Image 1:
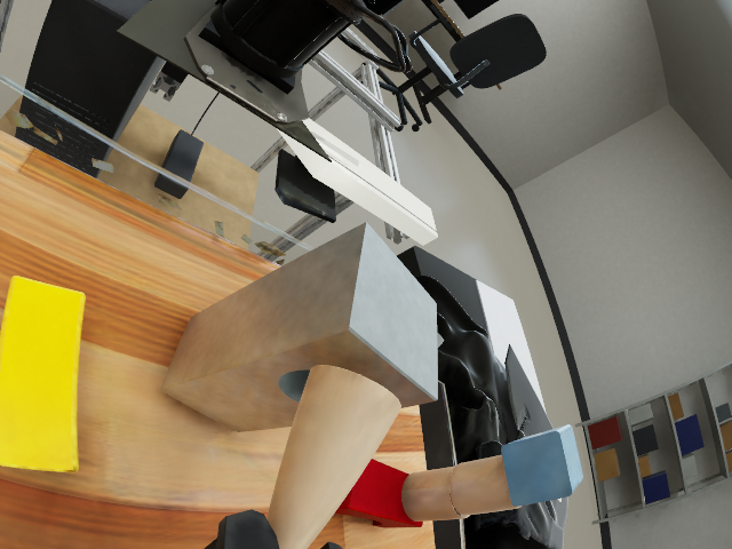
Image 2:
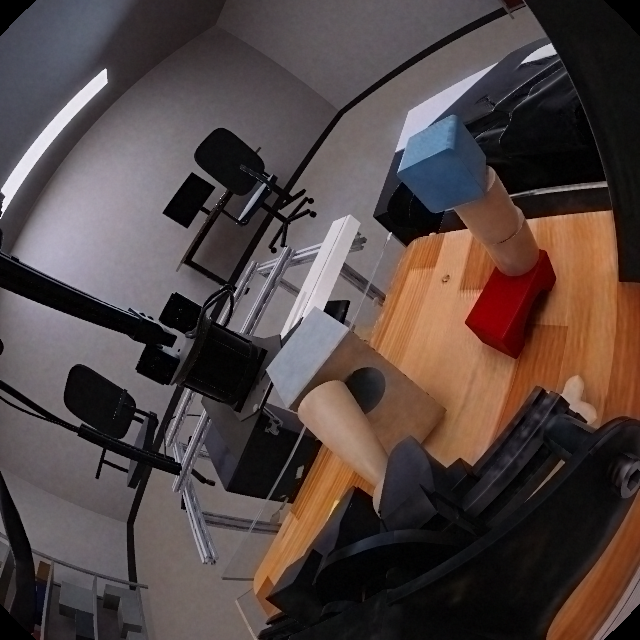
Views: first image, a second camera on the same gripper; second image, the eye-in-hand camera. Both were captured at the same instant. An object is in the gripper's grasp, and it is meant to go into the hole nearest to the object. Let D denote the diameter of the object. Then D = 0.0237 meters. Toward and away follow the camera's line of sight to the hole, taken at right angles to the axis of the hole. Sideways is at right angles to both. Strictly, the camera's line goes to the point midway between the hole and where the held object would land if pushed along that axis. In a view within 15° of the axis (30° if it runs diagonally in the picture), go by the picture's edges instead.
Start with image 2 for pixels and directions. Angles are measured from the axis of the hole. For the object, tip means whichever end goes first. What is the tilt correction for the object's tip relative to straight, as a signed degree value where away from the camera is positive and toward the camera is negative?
+17°
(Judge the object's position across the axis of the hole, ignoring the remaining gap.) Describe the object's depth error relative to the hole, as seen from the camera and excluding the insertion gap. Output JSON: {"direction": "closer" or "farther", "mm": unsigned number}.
{"direction": "closer", "mm": 19.1}
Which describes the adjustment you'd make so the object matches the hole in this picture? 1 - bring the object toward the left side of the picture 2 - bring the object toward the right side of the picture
2
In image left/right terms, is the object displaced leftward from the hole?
Yes
